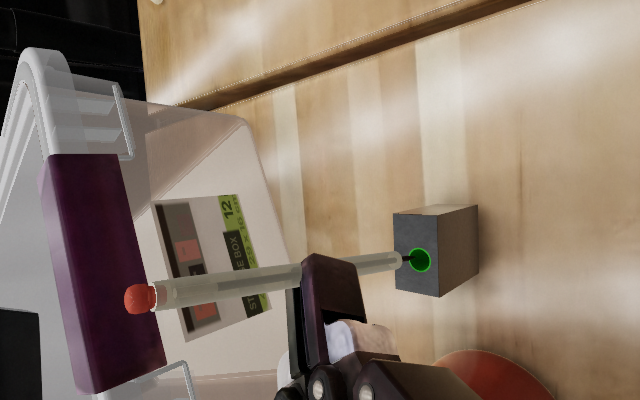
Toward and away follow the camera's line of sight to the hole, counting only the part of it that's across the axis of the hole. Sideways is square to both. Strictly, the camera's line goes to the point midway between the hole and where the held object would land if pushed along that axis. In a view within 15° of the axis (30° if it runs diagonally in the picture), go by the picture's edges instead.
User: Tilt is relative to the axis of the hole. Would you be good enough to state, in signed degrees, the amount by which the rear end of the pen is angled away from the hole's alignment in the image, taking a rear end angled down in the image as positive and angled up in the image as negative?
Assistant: -8°
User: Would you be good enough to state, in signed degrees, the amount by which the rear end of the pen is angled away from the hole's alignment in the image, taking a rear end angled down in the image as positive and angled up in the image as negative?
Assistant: -8°
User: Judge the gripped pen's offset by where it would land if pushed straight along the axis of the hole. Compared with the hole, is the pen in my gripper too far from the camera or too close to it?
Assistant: It's too far from the camera.
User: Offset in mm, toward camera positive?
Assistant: -1.5 mm
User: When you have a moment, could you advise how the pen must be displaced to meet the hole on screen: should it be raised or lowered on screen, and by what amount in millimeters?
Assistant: Lowered, 2.0 mm
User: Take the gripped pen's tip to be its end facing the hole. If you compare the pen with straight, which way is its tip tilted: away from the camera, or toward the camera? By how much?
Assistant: Toward the camera, 2 degrees
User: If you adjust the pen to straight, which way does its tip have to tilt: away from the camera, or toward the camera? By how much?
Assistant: Away from the camera, 2 degrees
